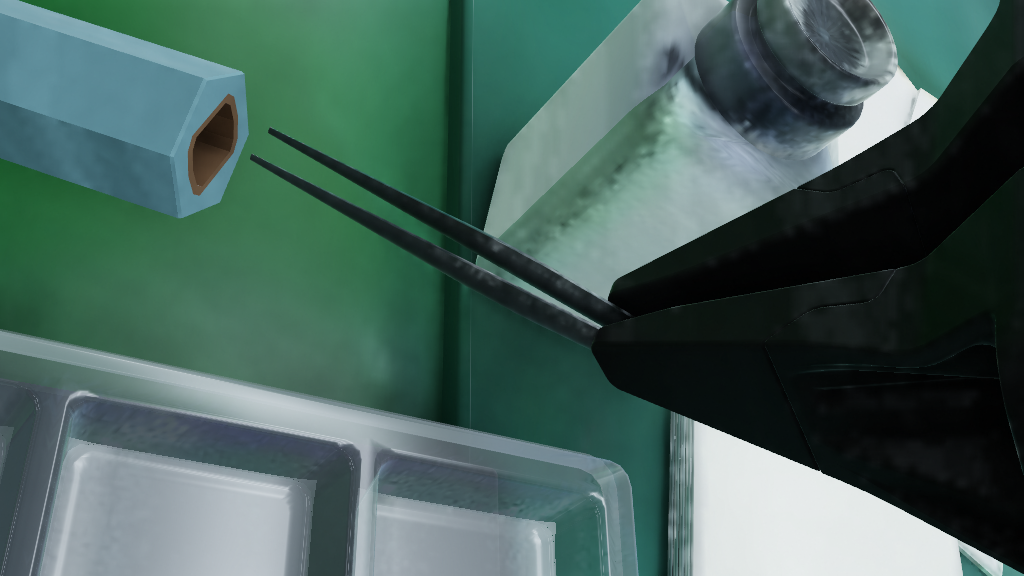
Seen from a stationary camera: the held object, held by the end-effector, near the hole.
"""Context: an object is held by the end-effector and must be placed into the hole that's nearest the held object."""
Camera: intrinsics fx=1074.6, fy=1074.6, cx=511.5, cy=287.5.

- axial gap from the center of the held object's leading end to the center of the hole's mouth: 11 mm

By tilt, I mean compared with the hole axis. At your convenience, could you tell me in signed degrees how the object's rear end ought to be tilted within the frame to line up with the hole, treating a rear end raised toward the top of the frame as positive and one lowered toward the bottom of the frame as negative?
+10°

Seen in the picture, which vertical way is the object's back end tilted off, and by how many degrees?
Down, 10°
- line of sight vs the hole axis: 66°
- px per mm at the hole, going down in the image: 5.9
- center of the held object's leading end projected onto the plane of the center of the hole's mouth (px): [200, 123]
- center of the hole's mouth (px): [213, 144]

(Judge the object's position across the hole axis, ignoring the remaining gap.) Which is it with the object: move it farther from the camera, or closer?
Move it farther from the camera, 8 mm.

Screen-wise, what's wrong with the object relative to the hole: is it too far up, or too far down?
It's too far up on the screen.

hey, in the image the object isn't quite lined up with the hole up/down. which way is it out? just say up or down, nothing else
up
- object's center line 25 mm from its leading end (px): [397, 217]
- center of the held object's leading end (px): [260, 143]
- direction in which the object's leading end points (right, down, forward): [-0.88, -0.47, -0.08]

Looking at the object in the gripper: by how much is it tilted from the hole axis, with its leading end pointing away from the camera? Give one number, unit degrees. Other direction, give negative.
-11
